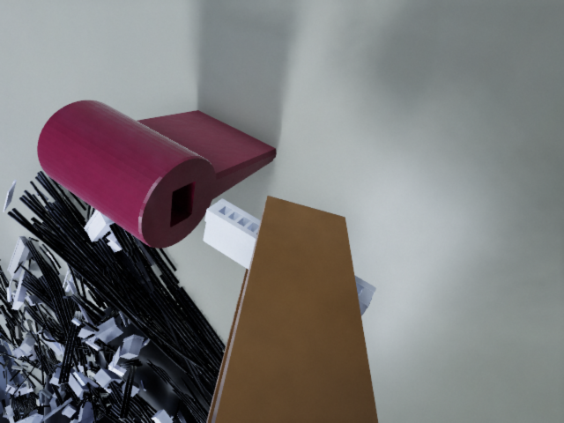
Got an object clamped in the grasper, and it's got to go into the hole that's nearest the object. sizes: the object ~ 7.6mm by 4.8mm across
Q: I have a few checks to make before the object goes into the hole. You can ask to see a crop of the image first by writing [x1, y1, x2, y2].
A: [110, 90, 290, 270]
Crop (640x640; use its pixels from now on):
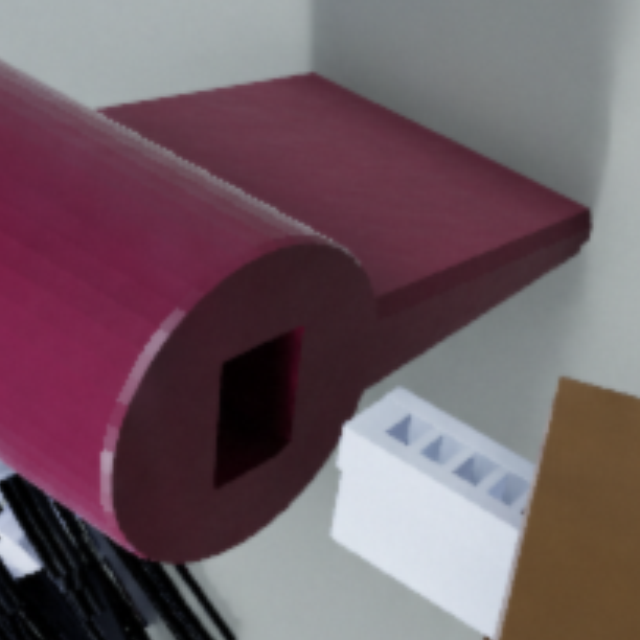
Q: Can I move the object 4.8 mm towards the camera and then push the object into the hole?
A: Not yet. That move goes the wrong way. Tilt the object's back end 3 deg towards the camera, pivoting on its leading end. Shift the object 4.8 mm away from the camera. Then slide it straight in.
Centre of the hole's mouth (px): [258, 407]
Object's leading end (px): [360, 459]
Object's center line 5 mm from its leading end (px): [438, 506]
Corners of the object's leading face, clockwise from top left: [340, 423], [399, 383], [378, 491], [322, 534]
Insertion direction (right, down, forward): [-0.83, -0.47, 0.30]
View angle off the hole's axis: 58 deg
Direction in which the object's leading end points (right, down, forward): [-0.84, -0.47, 0.25]
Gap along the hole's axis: 9.9 mm
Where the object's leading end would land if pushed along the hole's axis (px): [222, 374]
